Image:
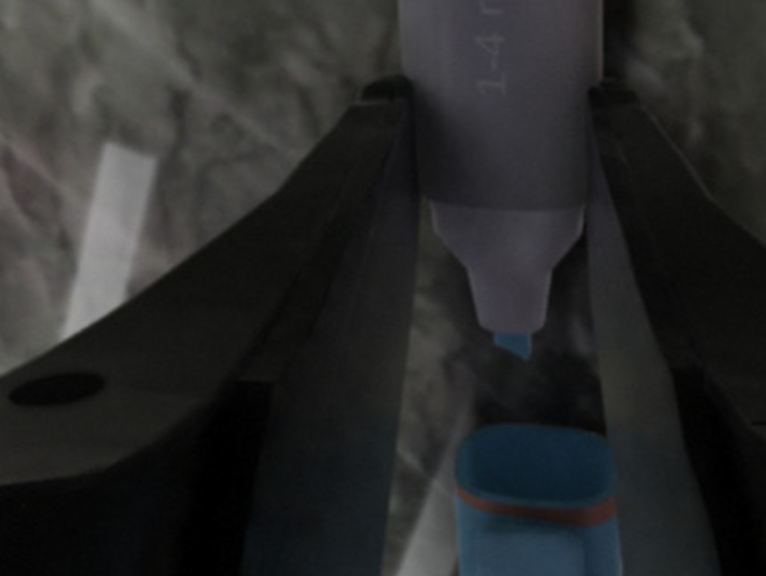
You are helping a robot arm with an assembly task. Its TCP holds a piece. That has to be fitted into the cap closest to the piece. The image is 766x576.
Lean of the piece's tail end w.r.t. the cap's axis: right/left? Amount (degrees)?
0°

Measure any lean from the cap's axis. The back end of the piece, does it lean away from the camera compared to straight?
No

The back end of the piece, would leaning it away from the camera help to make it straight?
Yes
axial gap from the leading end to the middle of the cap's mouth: 20.8 mm
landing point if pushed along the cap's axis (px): [524, 481]

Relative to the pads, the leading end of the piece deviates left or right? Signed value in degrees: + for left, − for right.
0
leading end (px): [520, 354]
